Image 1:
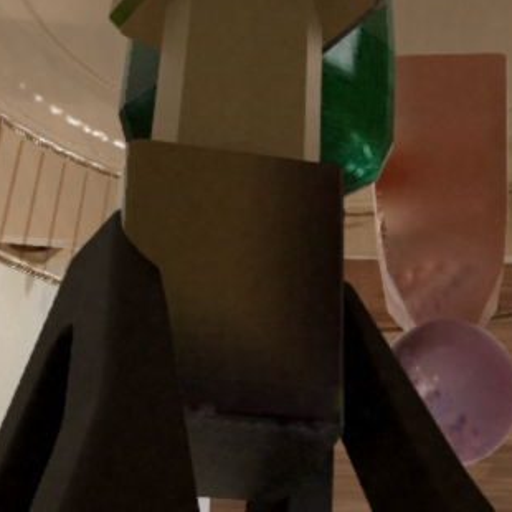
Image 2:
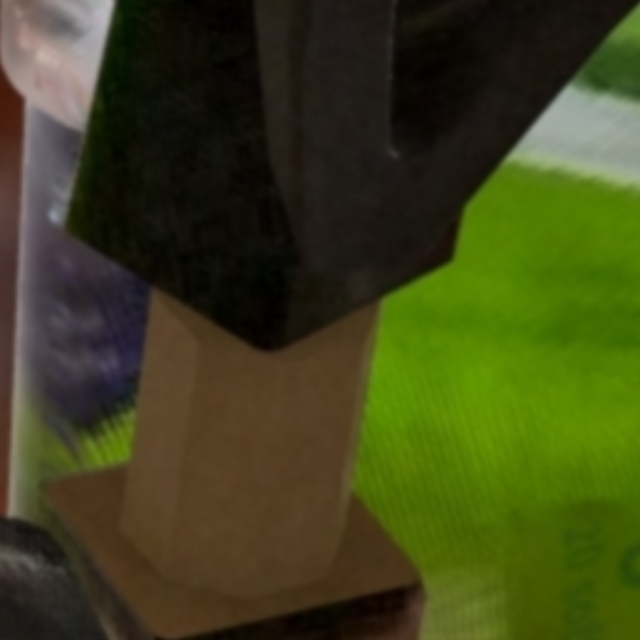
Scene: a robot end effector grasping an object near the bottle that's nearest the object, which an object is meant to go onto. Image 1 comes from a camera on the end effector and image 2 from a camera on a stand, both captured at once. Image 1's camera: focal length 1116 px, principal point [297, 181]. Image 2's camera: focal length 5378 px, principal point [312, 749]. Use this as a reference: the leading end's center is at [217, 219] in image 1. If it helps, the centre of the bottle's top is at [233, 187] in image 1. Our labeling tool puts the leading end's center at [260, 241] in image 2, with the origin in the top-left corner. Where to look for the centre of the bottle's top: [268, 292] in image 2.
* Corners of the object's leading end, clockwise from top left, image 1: [127, 136], [348, 166], [291, 287], [102, 266]
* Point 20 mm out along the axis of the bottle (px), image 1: [224, 321]
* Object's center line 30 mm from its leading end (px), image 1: [209, 431]
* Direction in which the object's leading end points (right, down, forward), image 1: [-0.01, -0.81, 0.58]
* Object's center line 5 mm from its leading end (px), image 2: [269, 198]
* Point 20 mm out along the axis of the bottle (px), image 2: [294, 124]
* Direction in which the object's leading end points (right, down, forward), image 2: [-0.19, 0.78, 0.59]
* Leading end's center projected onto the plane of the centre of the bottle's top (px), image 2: [253, 285]
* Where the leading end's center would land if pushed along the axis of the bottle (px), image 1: [220, 186]
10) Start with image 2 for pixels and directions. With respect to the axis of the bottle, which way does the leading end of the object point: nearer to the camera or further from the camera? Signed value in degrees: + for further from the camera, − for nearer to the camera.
-3
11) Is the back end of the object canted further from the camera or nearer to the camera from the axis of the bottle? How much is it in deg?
Further, 3 deg
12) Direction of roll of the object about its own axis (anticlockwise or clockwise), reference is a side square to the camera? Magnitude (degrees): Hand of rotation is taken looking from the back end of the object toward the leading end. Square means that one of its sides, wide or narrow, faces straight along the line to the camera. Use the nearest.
Clockwise, 33 deg
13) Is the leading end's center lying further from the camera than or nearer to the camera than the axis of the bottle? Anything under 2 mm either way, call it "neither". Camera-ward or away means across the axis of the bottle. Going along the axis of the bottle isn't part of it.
neither
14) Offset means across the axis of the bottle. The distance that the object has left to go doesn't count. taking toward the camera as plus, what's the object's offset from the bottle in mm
-1 mm
